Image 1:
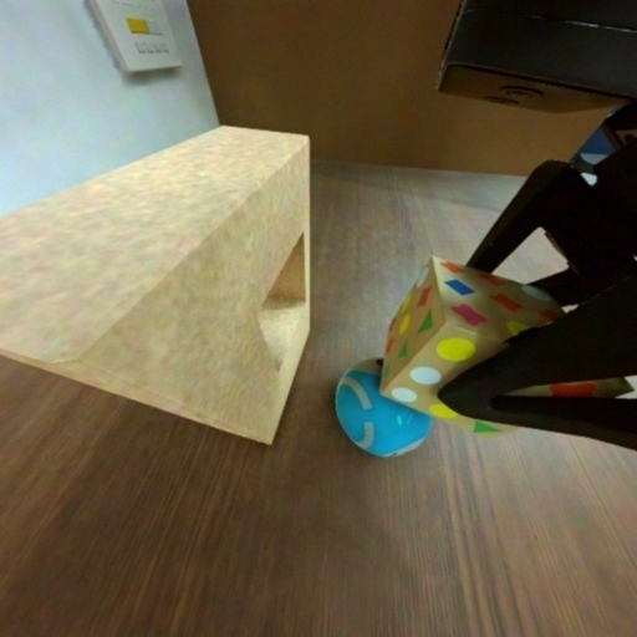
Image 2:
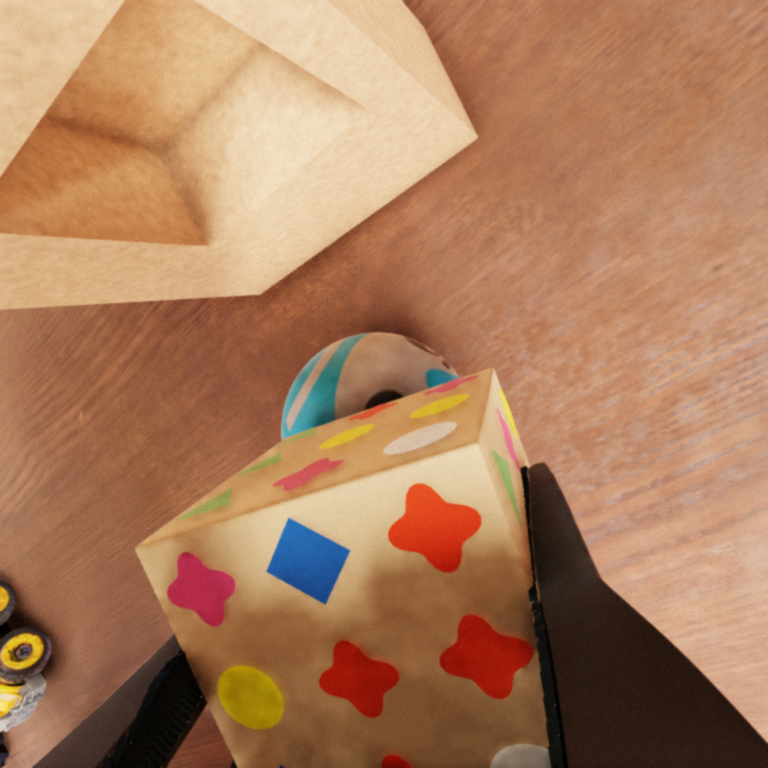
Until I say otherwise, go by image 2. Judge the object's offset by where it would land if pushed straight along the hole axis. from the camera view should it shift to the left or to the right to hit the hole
to the left
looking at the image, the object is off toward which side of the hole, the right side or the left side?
the right side
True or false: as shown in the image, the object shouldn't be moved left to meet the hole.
False
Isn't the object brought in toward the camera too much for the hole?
Yes
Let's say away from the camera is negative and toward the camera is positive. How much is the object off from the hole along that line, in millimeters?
+2.8 mm
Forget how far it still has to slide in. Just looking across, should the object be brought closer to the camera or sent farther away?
farther away
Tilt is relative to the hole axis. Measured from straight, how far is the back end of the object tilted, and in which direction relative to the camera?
7°, away from the camera
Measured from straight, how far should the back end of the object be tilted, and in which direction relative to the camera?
7°, toward the camera
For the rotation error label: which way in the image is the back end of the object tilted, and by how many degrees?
Left, 4°
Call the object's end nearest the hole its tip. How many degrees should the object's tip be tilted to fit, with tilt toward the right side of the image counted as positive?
-4°
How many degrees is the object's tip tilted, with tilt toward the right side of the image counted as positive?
4°
